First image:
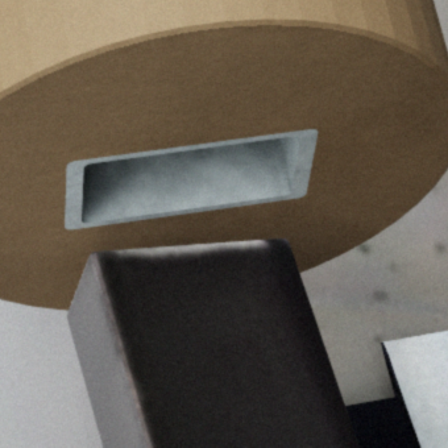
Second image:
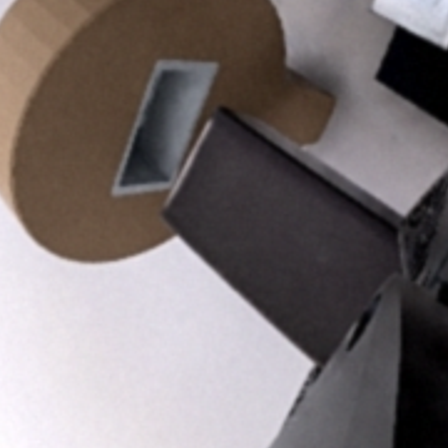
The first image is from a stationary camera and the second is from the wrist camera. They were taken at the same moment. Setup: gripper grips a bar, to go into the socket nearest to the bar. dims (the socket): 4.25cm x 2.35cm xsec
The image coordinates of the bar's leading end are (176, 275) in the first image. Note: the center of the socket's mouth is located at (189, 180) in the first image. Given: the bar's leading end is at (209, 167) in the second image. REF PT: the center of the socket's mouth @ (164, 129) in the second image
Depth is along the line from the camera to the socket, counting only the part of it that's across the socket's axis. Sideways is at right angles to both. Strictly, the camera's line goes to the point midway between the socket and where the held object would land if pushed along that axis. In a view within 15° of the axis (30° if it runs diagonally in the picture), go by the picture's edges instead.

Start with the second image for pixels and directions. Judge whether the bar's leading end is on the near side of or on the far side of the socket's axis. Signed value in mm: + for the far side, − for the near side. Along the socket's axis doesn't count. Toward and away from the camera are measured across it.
+10.1
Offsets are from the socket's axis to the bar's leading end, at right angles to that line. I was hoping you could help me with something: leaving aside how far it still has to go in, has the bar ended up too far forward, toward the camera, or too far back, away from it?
back
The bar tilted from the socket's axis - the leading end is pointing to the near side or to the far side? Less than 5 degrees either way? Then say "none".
Far side
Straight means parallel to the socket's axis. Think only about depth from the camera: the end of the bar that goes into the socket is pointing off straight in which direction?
Away from the camera
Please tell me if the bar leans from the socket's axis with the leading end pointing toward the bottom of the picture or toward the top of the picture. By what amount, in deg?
0 degrees
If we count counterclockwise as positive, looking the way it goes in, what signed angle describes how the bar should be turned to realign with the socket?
13°
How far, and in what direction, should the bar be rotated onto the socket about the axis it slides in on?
13 degrees counterclockwise
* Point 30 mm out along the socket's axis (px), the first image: (219, 315)
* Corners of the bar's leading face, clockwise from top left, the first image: (88, 248), (289, 234), (258, 299), (63, 315)
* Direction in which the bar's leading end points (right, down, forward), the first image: [-0.27, -0.78, 0.56]
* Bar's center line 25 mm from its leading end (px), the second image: (258, 207)
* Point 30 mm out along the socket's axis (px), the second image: (225, 180)
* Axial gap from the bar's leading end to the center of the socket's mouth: 15.8 mm
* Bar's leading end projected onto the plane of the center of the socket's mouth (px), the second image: (179, 141)
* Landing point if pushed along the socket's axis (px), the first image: (161, 205)
